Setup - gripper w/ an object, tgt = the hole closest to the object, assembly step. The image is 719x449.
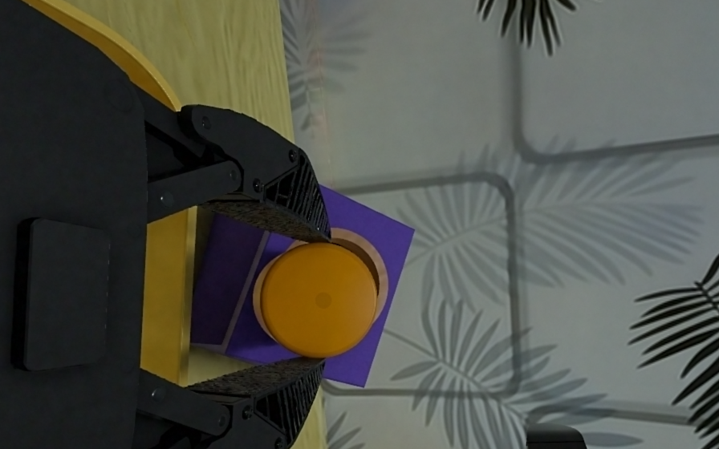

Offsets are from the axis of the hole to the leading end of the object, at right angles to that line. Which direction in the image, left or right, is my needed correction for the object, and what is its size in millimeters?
Right, 21 mm
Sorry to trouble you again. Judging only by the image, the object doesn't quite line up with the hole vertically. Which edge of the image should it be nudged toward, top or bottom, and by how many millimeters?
Top, 8 mm
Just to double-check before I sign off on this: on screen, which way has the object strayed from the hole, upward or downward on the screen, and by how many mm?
Downward, 8 mm
